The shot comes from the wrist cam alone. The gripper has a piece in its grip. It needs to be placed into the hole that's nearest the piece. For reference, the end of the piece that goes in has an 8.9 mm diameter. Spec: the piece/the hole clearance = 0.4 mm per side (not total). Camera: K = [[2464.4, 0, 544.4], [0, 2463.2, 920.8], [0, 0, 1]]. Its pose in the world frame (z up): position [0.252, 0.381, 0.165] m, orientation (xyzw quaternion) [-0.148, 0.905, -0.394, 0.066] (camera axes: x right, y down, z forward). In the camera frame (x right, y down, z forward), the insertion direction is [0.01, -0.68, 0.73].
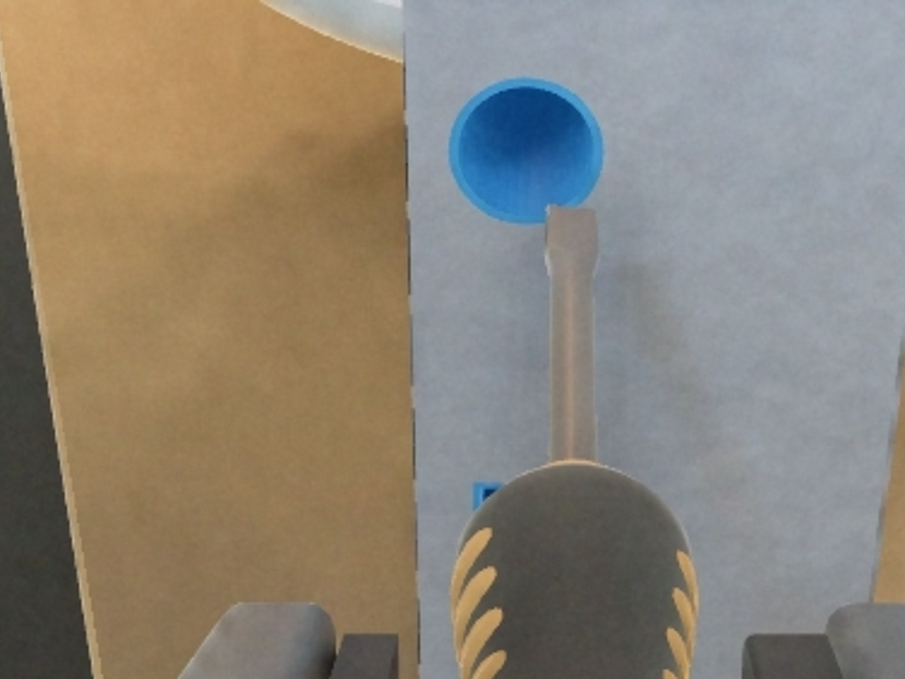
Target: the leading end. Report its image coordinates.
x=571, y=211
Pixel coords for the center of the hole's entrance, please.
x=526, y=152
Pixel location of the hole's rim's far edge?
x=525, y=216
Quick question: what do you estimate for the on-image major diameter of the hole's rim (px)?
137 px
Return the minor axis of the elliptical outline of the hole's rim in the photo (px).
128 px
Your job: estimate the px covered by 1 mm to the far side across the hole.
13.2
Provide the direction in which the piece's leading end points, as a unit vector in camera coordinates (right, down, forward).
[0.00, -0.67, 0.74]
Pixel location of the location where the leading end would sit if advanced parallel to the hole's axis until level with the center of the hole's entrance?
x=572, y=116
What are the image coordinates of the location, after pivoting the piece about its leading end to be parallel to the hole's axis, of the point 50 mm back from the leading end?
x=567, y=668
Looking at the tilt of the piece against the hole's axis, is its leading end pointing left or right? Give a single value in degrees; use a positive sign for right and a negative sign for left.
-1
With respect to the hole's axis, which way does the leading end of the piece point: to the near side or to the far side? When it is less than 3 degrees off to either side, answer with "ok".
ok
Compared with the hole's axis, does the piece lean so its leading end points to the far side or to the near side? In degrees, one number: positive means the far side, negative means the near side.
1
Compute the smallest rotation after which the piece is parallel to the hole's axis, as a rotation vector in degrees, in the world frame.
[-1, 0, -1]
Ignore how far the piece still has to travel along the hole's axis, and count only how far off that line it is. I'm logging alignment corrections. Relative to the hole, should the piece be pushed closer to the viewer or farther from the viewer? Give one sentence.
It should be pushed farther from the viewer.
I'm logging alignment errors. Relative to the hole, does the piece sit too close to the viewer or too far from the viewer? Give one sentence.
It sits too close to the viewer.
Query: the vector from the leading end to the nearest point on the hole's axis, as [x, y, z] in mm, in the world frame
[3.1, 1.0, -2.7]
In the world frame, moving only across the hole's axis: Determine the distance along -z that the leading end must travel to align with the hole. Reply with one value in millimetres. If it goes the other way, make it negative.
2.7
